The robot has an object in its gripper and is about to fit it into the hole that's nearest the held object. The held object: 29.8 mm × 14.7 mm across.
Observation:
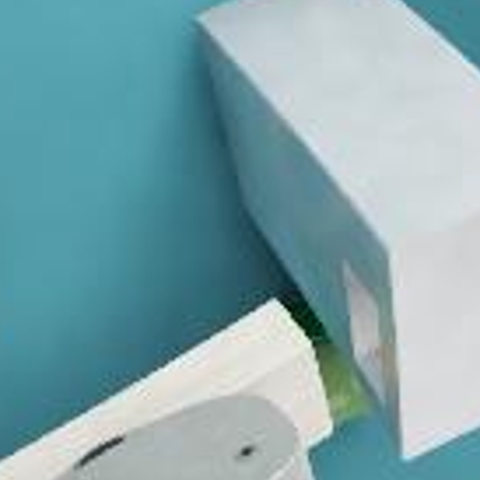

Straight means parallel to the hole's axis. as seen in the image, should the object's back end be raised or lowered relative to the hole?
it should be raised.

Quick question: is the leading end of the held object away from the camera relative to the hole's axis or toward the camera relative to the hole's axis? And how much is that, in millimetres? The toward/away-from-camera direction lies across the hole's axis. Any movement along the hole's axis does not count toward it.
Can't tell exactly from this view: somewhere between 4.0 mm toward and 9.0 mm away. A closer look or another angle would help.

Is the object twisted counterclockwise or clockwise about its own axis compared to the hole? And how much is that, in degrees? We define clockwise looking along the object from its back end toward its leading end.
0°
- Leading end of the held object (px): x=306, y=366
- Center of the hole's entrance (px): x=365, y=333
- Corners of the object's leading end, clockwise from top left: x=275, y=296, x=312, y=342, x=335, y=432, x=301, y=387
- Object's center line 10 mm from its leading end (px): x=266, y=391
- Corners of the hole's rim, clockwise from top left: x=341, y=255, x=376, y=306, x=385, y=408, x=354, y=357
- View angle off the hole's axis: 76°
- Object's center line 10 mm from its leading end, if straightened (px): x=263, y=385
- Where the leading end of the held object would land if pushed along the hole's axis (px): x=368, y=338
